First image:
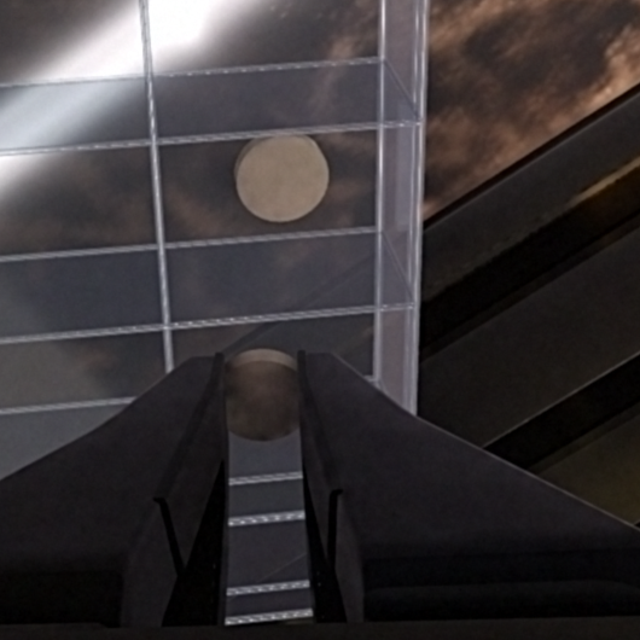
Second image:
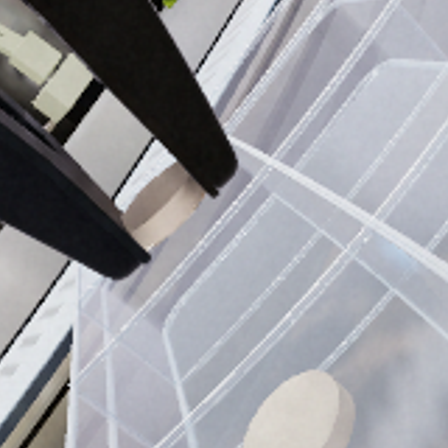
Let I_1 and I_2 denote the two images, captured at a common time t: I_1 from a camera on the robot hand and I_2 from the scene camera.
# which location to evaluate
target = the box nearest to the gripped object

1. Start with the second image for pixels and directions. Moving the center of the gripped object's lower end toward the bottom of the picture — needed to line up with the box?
yes

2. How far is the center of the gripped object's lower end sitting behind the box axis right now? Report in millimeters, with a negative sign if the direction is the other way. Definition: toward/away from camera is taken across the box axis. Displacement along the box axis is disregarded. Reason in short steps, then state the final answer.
The second image: leading end at (177, 220), box at (157, 247)
The first image: leading end at (262, 383), box at (294, 398)
Let g be the gap along the axis, d the offset away from the second image's camera, and s the offset downward in the second image
s ≈ -3.8 mm
In the second image it looks 0.1 mm out along the axis: 0.97 g + 0.25 d + 0.01 s = 0.1
In the first image it looks -2.7 mm out along the axis: 0.61 g + 0.79 d + 0.05 s = -2.7
Solving: g = 1.2 mm, d = -4.1 mm
Final answer: -4.1

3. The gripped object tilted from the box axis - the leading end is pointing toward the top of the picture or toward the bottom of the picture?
down

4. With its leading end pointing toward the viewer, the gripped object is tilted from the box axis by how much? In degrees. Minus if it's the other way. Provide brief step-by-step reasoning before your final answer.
If it were straight, the gripped object would be seen about 76° from end-on
It's seen about 74° from end-on
Its tail end leans 76 - 74 = 2° toward the viewer, so its leading end points away from the viewer
Final answer: -2
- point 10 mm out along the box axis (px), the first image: (306, 448)
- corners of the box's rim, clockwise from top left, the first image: (170, 329), (413, 307), (408, 462), (181, 484)
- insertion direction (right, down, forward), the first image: [-0.11, -0.45, 0.89]
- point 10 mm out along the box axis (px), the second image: (92, 192)
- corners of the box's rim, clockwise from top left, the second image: (219, 136), (267, 163), (73, 382), (77, 305)
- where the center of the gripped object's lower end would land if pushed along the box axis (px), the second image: (185, 227)
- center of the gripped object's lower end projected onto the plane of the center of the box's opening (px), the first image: (261, 378)

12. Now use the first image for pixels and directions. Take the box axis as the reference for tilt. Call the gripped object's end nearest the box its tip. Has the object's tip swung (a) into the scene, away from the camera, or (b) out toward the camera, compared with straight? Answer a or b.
a

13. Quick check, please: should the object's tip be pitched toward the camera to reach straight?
Yes
